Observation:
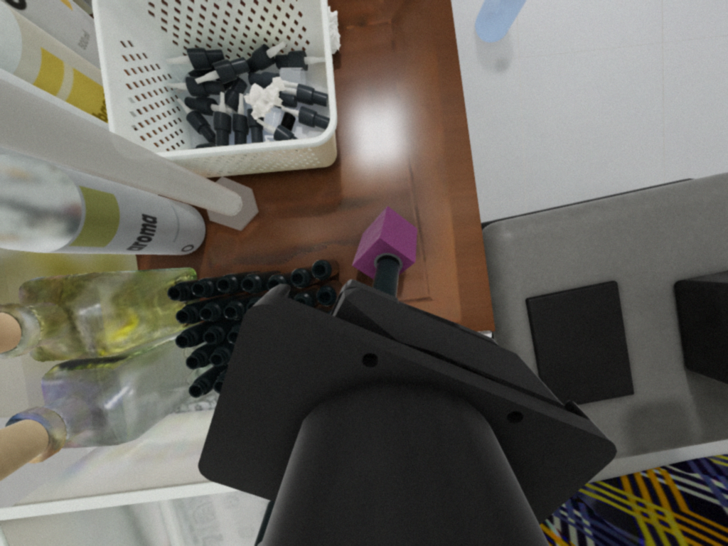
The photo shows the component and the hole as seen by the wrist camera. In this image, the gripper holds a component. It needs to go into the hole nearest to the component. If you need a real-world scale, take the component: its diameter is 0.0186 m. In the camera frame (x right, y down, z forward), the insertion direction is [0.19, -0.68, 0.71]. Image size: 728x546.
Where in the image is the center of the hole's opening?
(388, 264)
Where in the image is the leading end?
(387, 267)
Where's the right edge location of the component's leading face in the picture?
(399, 269)
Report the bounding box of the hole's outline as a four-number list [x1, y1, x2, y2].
[376, 255, 399, 272]
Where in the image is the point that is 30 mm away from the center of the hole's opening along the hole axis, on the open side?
(383, 290)
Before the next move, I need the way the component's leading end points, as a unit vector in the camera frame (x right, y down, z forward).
[0.18, -0.61, 0.77]
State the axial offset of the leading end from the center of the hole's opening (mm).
5.1
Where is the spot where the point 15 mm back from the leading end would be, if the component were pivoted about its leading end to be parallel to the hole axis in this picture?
(385, 280)
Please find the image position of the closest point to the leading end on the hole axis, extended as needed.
(387, 268)
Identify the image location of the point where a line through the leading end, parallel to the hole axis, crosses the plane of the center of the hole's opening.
(388, 263)
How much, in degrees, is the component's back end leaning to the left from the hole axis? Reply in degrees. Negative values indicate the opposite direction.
0
